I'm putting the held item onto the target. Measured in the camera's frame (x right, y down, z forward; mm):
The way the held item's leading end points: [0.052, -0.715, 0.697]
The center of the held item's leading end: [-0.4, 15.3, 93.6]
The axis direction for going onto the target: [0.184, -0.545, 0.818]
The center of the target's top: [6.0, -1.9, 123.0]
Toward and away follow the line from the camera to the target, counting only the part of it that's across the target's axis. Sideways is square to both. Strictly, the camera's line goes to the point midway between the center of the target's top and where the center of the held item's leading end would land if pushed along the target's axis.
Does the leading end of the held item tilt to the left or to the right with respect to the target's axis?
Left
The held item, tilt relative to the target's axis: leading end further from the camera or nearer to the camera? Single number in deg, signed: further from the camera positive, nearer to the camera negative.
-10.5
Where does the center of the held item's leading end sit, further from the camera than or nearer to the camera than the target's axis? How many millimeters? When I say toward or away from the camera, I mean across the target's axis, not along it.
2 mm nearer
